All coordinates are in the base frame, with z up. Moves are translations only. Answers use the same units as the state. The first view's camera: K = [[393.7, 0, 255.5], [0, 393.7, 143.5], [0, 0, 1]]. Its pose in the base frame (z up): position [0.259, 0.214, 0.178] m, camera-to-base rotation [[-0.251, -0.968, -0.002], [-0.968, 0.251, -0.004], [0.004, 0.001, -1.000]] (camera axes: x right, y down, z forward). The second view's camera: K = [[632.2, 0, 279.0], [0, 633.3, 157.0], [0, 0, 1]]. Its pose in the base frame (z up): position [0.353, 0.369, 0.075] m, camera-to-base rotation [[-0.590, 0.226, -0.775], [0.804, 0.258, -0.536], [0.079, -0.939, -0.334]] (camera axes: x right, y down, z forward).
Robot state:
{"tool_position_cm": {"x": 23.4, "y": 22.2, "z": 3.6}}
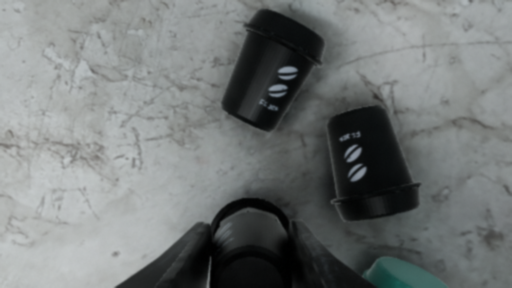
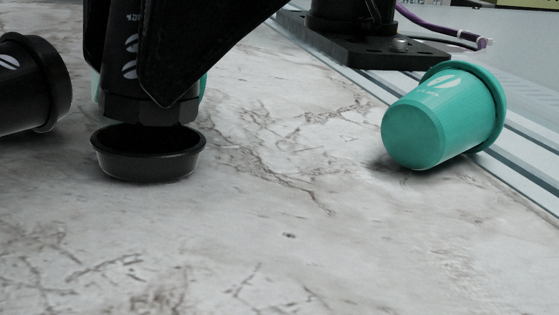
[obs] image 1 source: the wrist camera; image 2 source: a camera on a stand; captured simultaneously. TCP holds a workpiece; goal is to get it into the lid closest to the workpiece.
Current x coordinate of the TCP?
23.4 cm

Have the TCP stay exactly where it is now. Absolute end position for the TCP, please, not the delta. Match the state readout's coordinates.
{"x": 23.4, "y": 22.2, "z": 3.6}
